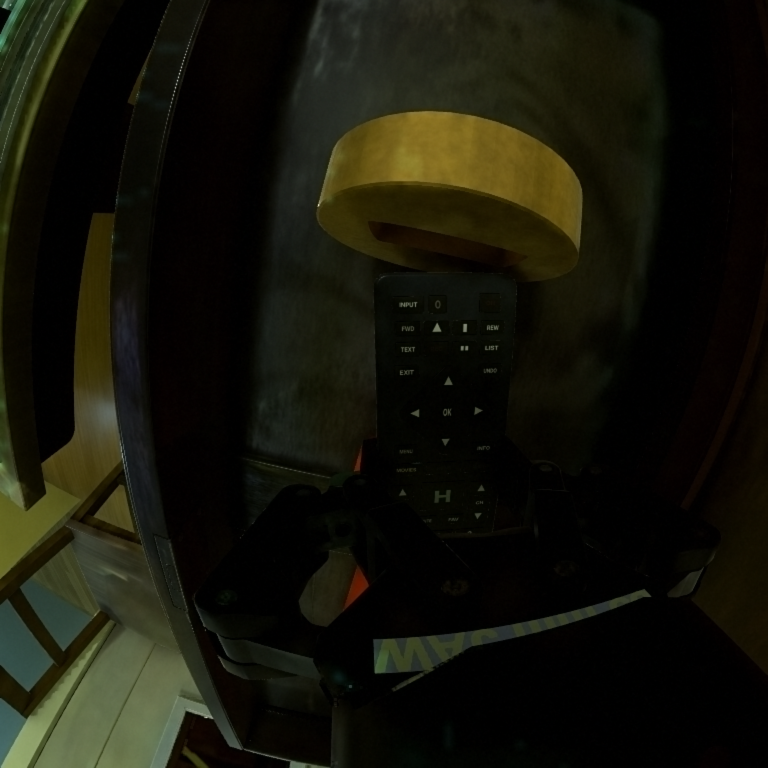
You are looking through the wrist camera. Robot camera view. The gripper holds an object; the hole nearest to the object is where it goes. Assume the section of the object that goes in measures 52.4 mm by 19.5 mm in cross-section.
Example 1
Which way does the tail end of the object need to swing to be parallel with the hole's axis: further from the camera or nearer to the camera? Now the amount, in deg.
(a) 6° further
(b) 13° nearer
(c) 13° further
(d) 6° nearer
b
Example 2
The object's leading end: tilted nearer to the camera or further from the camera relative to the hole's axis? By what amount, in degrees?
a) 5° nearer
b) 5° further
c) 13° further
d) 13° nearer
d
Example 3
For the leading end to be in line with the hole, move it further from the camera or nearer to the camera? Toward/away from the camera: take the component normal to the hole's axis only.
nearer
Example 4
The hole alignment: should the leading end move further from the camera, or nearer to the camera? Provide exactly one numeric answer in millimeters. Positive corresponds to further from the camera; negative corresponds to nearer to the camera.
-9.2
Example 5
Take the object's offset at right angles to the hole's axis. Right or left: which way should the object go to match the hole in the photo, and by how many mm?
Left, 0.9 mm
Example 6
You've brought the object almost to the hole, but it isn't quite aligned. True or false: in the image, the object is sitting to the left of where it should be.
False
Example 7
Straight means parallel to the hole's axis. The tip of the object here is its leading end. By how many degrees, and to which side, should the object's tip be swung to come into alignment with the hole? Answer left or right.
10 degrees, right
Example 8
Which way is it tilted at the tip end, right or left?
left
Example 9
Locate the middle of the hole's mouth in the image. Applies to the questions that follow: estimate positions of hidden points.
(445, 245)
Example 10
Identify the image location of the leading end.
(443, 271)
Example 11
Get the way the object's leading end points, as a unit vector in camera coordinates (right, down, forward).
[-0.02, -0.96, -0.28]
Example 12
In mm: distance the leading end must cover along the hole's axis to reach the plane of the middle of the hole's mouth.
7.5 mm
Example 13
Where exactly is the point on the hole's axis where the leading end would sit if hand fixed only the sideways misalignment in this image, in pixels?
(442, 264)
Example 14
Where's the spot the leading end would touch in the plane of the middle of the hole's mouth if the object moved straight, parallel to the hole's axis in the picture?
(446, 252)
